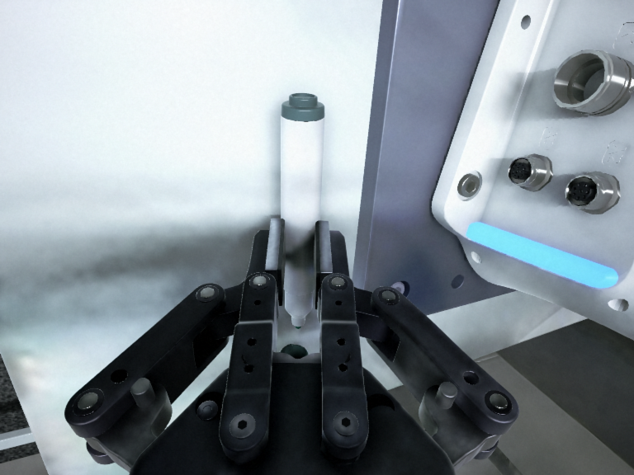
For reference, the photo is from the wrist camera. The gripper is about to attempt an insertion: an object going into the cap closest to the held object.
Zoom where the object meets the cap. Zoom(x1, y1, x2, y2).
zoom(240, 280, 340, 380)
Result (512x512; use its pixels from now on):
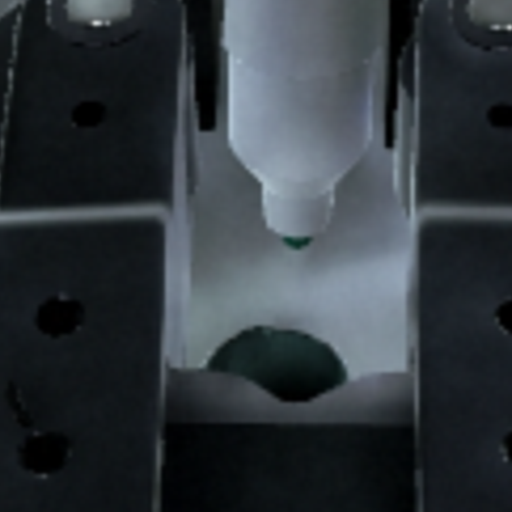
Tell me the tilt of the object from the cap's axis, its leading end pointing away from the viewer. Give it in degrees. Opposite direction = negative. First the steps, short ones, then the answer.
Leading end at (297, 243)
30 mm back along its center line: (302, 26)
If it were straight, that would be at (300, 9)
The difference has a component of 16.0 px toward the viewer
At about 5.26 px/mm, that's 16.0 / 5.26 = 3.0 mm
Its tail end leans asin(3.0 / 30) = 6° that way, so its leading end points away from the viewer
Answer: +6
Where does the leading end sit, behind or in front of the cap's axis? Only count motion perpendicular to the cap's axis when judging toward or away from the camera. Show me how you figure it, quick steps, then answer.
Leading end at (297, 243), cap at (274, 377)
Gap along the axis ≈ 16.8 mm
Pushed straight in, it lands at (295, 363)
Its miss has a component of 14.4 px away from the viewer
Scale that way ≈ 6.17 px/mm
Offset = 14.4 / 6.17 = 2.3 mm
Answer: behind
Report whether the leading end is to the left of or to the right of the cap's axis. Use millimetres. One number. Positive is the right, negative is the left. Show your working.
Leading end at (297, 243), cap at (274, 377)
Gap along the axis ≈ 16.8 mm
Pushed straight in, it lands at (295, 363)
Its miss has a component of 20.4 px to the right
Scale that way ≈ 8.91 px/mm
Offset = 20.4 / 8.91 = 2.3 mm
Answer: +2.3
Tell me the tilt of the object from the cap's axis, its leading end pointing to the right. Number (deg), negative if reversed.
0
